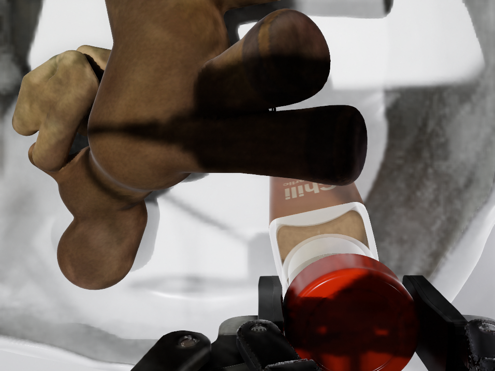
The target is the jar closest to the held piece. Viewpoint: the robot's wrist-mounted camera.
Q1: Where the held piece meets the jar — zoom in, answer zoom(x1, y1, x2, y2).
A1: zoom(240, 151, 460, 371)
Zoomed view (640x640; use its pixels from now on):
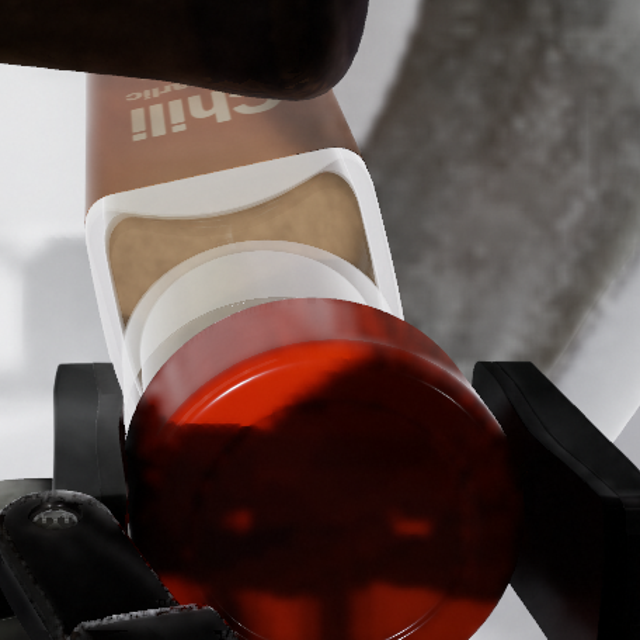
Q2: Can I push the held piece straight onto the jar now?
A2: No. Swing the held piece's back end 4.9° left and 11.0° away from the camera, pivoting on its leading end. Move the held piece 3 mm left. Then guide it straight on.
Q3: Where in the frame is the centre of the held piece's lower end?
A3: (303, 466)
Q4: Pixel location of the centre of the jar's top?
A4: (272, 423)
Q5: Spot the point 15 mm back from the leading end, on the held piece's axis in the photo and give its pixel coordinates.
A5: (330, 530)
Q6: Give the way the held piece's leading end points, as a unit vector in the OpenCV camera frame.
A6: [0.02, -0.19, 0.98]
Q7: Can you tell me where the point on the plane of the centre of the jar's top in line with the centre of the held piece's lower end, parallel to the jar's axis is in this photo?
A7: (292, 418)
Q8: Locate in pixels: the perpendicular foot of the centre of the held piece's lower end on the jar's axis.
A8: (282, 471)
